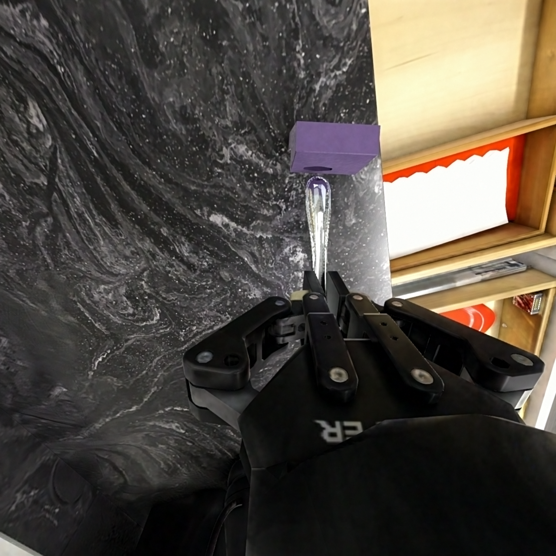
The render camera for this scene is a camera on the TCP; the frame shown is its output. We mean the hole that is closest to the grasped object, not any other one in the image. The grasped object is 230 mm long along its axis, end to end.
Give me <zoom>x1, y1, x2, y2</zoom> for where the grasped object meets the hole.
<zoom>260, 140, 400, 280</zoom>
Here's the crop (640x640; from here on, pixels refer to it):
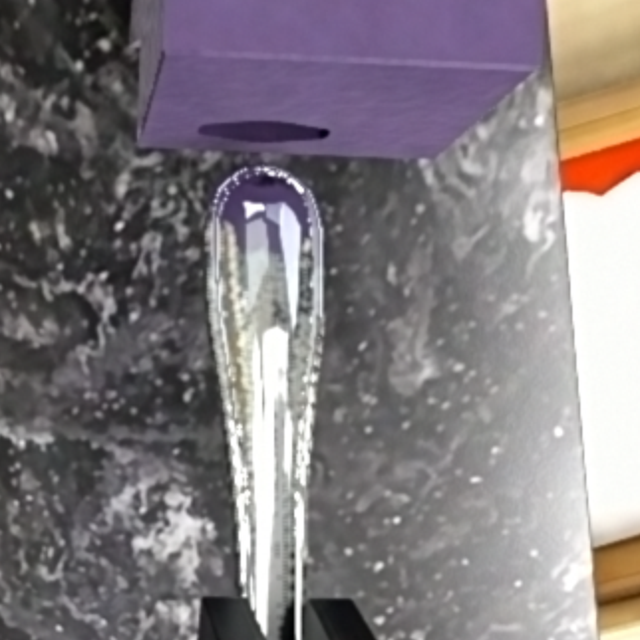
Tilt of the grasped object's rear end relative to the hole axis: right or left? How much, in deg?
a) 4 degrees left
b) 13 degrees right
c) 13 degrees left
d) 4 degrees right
d
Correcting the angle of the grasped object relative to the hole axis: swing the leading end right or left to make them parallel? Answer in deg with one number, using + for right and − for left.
4
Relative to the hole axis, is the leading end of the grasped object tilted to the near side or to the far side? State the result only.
Far side
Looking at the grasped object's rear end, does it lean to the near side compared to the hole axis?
Yes
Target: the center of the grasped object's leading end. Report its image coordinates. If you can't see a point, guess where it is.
(261, 166)
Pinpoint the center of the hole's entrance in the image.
(263, 131)
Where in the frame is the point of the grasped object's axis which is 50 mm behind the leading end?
(270, 444)
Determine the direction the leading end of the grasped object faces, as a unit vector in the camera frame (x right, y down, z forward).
[0.01, -0.98, 0.21]
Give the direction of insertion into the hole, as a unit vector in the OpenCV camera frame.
[0.03, -0.99, -0.11]
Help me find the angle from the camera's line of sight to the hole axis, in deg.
72 degrees
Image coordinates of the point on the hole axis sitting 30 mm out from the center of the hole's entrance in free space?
(255, 313)
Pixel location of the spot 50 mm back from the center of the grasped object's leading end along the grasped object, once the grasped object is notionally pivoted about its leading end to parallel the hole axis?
(248, 464)
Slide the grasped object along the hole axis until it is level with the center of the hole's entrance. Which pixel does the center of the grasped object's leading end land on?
(263, 131)
